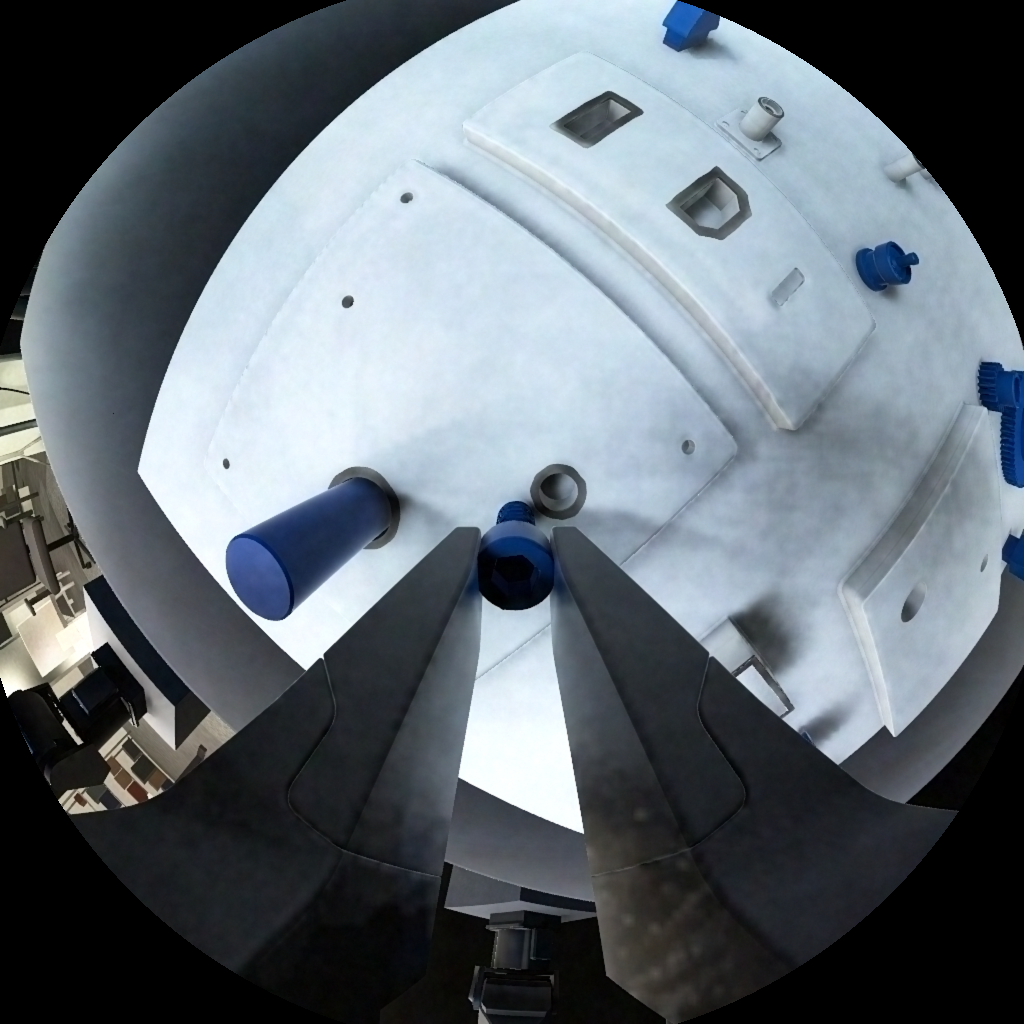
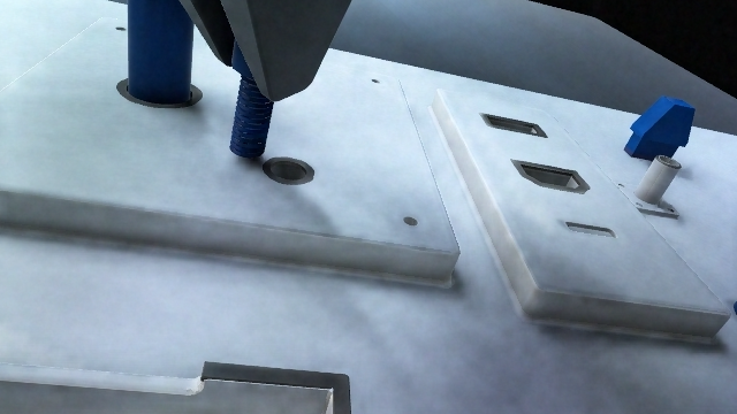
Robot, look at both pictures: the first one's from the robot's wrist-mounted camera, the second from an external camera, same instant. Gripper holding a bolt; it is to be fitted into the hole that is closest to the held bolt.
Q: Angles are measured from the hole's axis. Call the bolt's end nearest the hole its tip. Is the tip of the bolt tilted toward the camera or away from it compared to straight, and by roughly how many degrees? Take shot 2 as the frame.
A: Away from the camera, 3°

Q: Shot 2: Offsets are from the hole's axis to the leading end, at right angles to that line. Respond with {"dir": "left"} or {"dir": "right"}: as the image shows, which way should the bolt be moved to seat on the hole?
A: {"dir": "right"}

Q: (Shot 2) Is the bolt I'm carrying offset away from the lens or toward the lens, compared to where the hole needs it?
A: It's offset away from the lens.

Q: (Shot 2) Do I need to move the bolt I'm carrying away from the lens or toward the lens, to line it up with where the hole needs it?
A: I need to move it toward the lens.

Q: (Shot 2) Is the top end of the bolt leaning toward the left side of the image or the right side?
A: Right side

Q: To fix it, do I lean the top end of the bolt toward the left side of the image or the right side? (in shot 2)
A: Left side

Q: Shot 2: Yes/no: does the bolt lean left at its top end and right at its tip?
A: no
